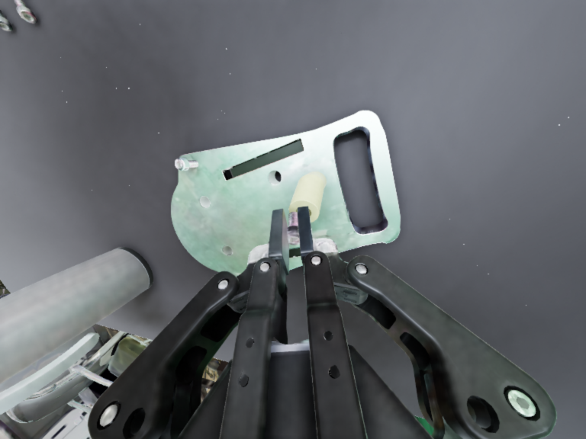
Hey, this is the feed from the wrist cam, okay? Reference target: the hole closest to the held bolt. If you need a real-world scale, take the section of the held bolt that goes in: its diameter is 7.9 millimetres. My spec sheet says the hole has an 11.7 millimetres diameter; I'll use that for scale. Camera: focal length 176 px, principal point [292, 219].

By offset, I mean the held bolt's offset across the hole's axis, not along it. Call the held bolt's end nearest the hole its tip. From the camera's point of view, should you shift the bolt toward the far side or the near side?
The near side
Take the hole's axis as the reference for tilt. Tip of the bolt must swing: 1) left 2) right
2
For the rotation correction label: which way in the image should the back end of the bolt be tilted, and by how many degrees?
Left, 14°
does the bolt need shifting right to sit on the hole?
yes
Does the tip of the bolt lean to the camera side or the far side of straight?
It leans to the far side, by 4°.
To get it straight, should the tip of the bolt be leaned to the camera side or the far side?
Lean it 4° to the camera side.
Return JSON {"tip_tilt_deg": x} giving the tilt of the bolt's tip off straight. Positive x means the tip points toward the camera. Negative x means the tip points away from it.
{"tip_tilt_deg": -4}
